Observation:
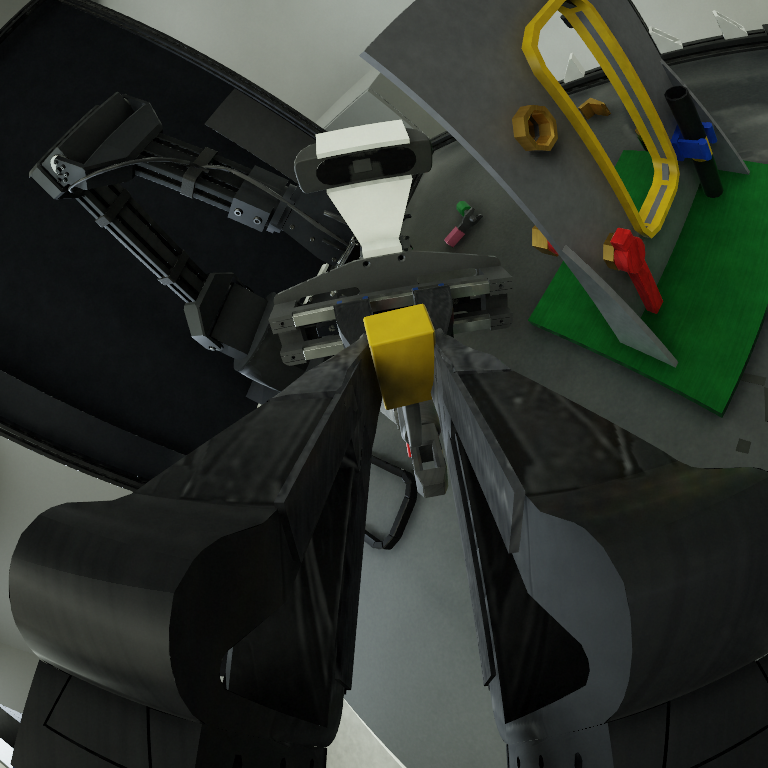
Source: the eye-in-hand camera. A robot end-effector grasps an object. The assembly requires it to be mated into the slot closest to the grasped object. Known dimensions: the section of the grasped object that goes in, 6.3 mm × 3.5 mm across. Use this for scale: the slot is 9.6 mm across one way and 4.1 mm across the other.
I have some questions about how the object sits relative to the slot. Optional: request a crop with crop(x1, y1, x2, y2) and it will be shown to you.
crop(340, 320, 500, 480)
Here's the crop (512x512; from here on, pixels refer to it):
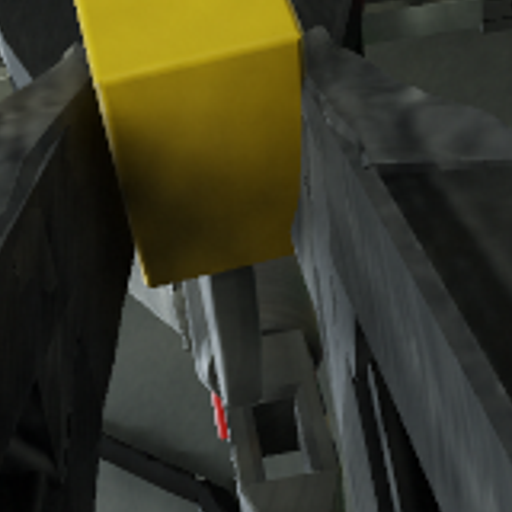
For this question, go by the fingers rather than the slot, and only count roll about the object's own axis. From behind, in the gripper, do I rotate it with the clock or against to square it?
with
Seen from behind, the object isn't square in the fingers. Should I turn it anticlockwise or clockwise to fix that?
clockwise
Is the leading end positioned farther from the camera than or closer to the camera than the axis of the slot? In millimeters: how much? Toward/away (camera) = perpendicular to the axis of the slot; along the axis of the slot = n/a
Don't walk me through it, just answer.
2.6 mm farther
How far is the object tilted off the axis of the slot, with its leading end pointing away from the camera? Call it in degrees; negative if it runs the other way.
+20
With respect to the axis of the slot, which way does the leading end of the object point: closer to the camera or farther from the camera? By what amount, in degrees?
20° farther
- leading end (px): (241, 387)
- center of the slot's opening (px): (280, 431)
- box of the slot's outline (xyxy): [246, 388, 315, 476]
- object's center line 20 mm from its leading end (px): (224, 268)
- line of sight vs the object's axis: 27°
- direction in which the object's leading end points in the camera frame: [0.13, 0.57, 0.81]
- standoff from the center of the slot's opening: 3.5 mm
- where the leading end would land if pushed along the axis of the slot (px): (245, 415)
